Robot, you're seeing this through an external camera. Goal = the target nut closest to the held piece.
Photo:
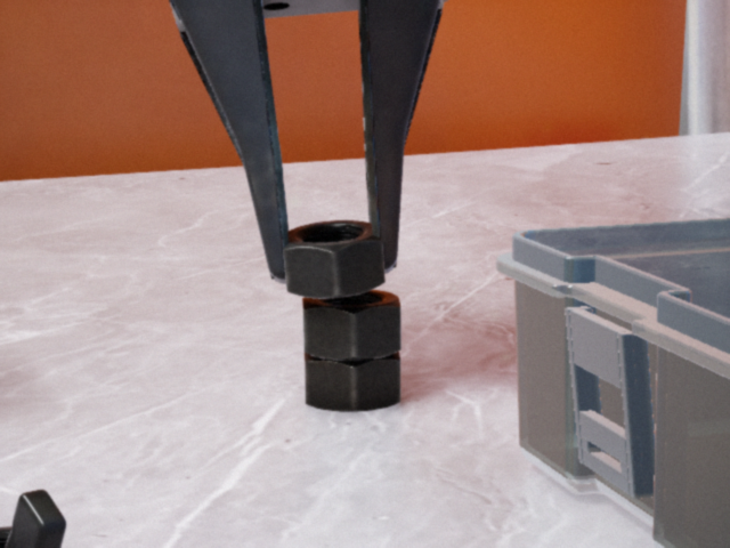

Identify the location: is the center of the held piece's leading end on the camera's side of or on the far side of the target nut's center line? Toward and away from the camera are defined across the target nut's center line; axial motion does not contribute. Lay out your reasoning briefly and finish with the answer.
Leading end at (335, 284), target nut at (350, 297)
Gap along the axis ≈ 4.1 mm
Pushed straight on, it lands at (335, 301)
Its miss has a component of 3.2 px towards the camera
Scale that way ≈ 0.83 px/mm
Offset = 3.2 / 0.83 = 3.9 mm
Answer: camera's side

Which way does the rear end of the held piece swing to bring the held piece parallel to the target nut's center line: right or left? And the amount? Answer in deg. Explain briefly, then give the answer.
Leading end at (335, 284)
10 mm back along its center line: (331, 244)
If it were straight, that would be at (334, 243)
The difference has a component of 3.0 px left
At about 4.17 px/mm, that's 3.0 / 4.17 = 0.7 mm
Its rear end leans asin(0.7 / 10) = 4° that way, so its leading end points right
Answer: 4° right

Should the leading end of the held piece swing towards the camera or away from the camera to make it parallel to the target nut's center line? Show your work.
Leading end at (335, 284)
10 mm back along its center line: (331, 244)
If it were straight, that would be at (334, 243)
The difference has a component of 0.7 px towards the camera
At about 0.72 px/mm, that's 0.7 / 0.72 = 1.0 mm
Its rear end leans asin(1.0 / 10) = 6° that way, so its leading end points away from the camera
Answer: towards
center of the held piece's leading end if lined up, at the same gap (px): (350, 280)
